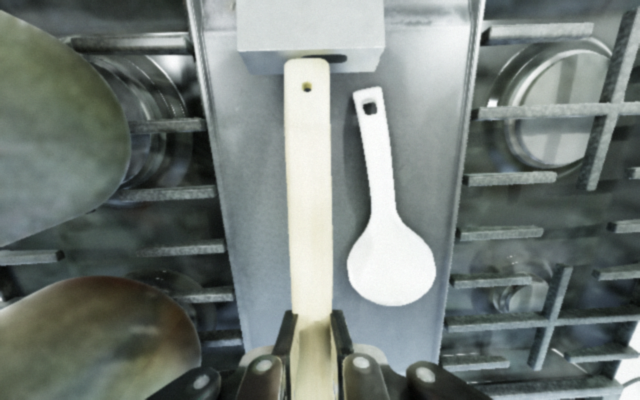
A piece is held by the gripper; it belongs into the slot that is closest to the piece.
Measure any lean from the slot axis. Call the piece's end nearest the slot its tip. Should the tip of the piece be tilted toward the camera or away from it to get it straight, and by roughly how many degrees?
Toward the camera, 5°
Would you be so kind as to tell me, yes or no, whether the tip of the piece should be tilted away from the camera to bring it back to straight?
No
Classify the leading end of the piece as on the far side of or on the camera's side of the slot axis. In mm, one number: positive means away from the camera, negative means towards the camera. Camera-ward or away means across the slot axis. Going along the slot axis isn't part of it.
-1
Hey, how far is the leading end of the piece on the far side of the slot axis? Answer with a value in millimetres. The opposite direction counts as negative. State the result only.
-1
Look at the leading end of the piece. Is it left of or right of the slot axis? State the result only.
Left
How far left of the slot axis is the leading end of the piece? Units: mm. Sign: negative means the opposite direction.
+10
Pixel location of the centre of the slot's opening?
[323, 59]
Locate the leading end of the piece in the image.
[306, 61]
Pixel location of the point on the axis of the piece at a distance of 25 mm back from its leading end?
[307, 102]
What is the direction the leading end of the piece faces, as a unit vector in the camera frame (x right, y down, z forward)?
[-0.04, -0.99, 0.12]
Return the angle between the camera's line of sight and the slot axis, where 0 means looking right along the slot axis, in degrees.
55
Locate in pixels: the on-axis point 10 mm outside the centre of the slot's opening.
[324, 75]
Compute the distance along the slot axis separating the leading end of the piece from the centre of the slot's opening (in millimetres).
2
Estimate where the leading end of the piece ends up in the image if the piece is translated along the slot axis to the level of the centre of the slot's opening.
[306, 58]
